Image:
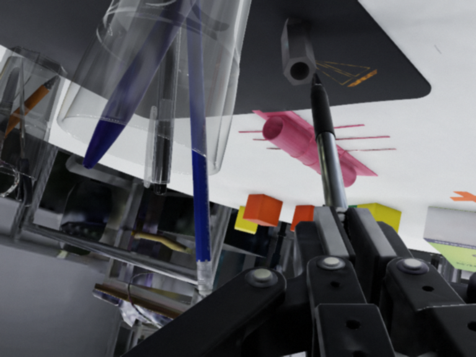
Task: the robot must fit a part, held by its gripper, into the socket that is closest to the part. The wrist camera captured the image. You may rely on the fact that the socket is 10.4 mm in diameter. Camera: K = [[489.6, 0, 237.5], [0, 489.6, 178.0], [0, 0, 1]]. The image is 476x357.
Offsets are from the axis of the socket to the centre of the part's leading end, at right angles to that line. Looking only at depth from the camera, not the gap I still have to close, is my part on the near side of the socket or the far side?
It's on the far side.
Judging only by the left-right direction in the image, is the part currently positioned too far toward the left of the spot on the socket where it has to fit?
No
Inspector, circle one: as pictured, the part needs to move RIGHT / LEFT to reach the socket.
Left
